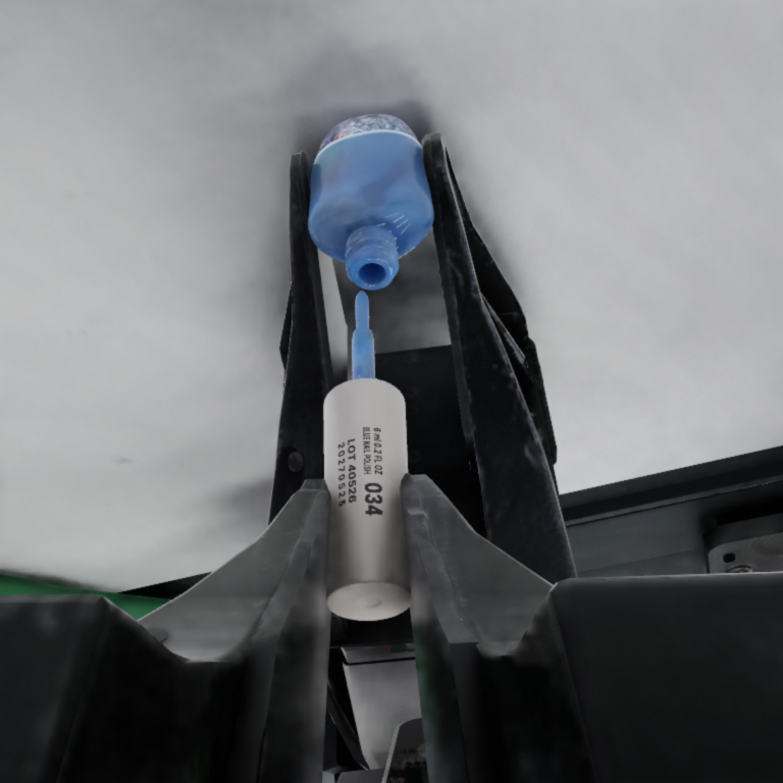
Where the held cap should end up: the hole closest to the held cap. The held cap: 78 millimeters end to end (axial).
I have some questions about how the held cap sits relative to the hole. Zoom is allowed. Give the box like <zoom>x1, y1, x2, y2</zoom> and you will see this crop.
<zoom>270, 210, 450, 390</zoom>
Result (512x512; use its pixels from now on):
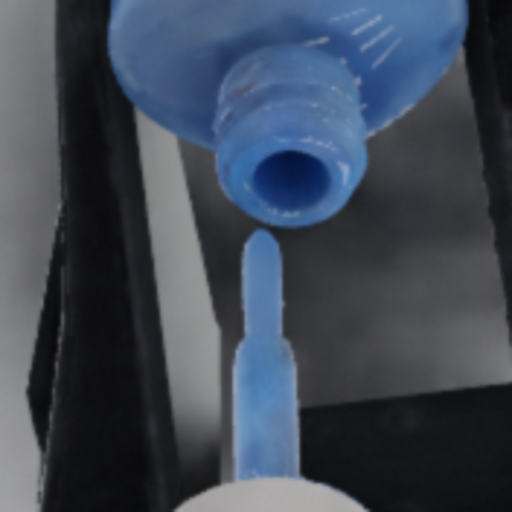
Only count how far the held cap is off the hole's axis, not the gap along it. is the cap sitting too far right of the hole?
no
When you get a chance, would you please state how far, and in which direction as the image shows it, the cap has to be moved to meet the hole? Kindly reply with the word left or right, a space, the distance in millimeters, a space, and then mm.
right 2.6 mm
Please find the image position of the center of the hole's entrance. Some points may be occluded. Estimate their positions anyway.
(291,181)
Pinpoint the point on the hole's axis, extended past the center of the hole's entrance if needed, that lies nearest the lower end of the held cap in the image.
(292,217)
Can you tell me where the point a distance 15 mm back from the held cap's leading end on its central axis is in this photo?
(264,364)
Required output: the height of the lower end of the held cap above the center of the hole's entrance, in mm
4.4
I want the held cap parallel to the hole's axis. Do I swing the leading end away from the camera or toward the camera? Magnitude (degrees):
2 deg toward
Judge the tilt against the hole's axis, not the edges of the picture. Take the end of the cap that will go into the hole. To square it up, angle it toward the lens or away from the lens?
Toward the lens
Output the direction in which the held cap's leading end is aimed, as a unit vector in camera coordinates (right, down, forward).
[-0.04, -0.75, 0.66]
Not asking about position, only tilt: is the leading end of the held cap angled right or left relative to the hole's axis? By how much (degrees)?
0 deg
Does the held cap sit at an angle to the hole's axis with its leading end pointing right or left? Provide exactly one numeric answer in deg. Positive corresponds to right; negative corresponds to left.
0
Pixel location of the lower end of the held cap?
(261,235)
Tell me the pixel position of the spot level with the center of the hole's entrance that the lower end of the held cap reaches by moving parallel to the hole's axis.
(260,199)
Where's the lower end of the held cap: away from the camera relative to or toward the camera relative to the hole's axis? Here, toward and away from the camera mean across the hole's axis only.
Away
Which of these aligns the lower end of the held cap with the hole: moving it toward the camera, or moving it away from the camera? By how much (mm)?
1.9 mm toward
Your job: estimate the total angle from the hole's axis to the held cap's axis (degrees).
2
